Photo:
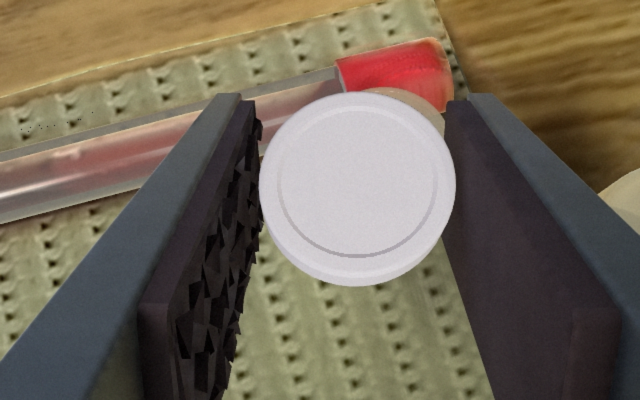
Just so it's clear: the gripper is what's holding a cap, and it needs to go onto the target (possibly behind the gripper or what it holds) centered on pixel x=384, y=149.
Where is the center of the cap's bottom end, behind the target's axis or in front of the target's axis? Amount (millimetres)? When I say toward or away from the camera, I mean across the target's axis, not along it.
13 mm in front
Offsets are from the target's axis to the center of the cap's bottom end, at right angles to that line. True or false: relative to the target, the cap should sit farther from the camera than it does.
True
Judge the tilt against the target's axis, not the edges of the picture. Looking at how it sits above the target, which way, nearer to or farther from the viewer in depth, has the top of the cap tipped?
Away from the viewer
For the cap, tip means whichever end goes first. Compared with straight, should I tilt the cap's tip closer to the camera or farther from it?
Farther from the camera.
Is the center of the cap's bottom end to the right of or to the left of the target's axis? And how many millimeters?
3 mm left
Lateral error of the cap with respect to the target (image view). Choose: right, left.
Left
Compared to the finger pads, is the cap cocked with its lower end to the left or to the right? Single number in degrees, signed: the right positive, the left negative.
0.4
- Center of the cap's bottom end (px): [355, 194]
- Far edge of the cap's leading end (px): [374, 109]
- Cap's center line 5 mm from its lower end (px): [356, 181]
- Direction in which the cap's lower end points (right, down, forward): [0.02, 0.29, 0.96]
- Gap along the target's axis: 17 mm
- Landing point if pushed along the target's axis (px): [350, 224]
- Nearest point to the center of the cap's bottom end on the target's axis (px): [395, 107]
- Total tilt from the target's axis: 2.3°
